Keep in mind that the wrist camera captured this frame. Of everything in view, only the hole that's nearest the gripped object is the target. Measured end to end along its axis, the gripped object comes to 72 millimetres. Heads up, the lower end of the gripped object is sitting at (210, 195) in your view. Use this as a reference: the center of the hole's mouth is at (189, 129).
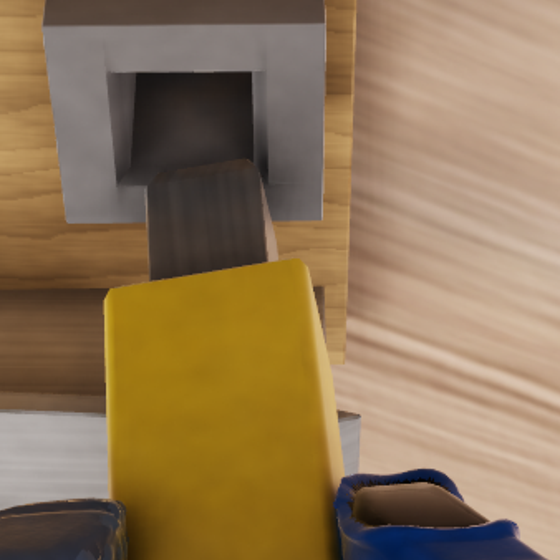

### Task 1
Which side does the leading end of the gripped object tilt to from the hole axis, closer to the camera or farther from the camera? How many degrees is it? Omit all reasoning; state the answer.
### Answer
closer, 1 deg
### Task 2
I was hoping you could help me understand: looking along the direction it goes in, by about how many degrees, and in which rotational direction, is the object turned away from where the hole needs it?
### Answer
9° counterclockwise
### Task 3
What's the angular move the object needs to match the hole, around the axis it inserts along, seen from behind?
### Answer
9 degrees clockwise
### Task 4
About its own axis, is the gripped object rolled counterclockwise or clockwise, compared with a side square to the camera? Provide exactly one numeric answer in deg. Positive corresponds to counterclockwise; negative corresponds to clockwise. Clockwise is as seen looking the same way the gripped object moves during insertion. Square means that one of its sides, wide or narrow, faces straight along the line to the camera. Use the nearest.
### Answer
+8
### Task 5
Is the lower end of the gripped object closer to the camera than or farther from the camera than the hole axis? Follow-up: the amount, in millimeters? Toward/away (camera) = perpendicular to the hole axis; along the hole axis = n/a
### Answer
farther, 8 mm
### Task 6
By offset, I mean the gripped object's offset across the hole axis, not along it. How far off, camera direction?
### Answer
8 mm too far from the camera.
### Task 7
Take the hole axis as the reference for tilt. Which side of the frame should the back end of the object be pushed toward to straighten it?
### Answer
Left
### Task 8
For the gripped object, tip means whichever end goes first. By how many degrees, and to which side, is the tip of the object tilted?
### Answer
4° to the left
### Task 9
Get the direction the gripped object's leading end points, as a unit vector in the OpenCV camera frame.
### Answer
[-0.09, -0.75, 0.66]
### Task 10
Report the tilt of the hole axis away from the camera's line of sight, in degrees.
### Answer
43 deg
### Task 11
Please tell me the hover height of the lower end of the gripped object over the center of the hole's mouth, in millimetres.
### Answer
1 mm
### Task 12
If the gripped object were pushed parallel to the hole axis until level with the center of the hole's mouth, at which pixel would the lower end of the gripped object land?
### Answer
(210, 186)
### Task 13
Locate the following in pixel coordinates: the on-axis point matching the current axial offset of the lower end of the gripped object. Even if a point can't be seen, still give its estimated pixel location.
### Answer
(189, 138)
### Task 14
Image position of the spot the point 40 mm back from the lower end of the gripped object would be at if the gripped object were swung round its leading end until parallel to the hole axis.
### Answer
(204, 502)
